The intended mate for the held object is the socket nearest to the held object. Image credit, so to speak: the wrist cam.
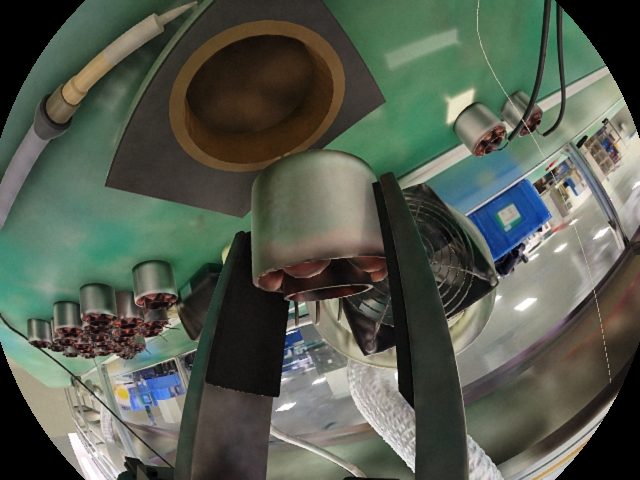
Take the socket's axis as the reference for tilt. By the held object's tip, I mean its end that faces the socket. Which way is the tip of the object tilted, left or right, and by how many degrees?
Right, 15 degrees
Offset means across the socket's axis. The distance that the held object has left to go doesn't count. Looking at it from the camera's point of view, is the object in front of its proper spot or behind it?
behind
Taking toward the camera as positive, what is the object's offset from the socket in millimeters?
-28.6 mm
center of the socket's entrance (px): [262, 108]
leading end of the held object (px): [314, 191]
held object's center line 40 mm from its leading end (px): [330, 304]
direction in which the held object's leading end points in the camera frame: [-0.13, -0.92, 0.37]
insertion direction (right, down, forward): [-0.39, -0.85, 0.35]
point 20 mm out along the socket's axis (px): [279, 145]
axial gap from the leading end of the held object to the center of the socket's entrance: 19.9 mm
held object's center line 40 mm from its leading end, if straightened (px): [364, 294]
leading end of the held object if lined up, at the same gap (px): [279, 145]
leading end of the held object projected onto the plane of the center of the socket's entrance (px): [296, 155]
